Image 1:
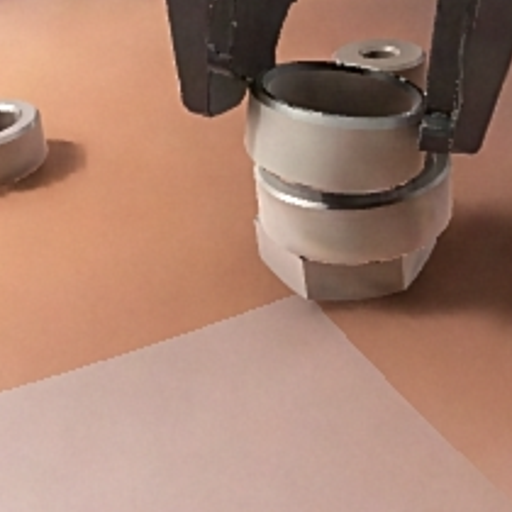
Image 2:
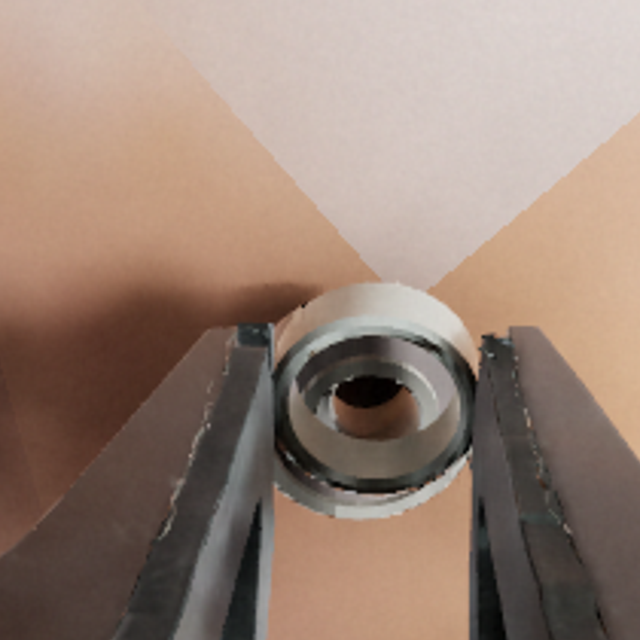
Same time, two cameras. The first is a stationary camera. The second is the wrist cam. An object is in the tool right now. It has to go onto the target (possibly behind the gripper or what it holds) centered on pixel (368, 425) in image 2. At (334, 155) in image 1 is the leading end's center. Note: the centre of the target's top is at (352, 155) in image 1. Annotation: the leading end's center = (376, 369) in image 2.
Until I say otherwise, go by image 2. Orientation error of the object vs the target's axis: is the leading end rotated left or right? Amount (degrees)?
right, 10.5 degrees
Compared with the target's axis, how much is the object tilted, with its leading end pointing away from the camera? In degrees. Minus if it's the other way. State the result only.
-1.1
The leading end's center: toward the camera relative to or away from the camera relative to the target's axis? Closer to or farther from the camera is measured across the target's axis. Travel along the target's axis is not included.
toward
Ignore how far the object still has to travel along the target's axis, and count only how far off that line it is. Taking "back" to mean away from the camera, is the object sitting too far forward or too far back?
too far forward
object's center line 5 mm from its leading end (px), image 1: (339, 107)
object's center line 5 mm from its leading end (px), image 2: (374, 400)
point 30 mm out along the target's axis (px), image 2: (426, 630)
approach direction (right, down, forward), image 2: [-0.14, -0.27, 0.95]
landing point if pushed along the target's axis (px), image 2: (370, 350)
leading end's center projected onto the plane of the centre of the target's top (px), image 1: (337, 189)
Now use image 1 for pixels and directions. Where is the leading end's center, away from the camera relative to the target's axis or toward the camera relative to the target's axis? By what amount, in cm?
toward, 0.74 cm
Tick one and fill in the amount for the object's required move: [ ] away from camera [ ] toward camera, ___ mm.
Away from camera, 7.4 mm
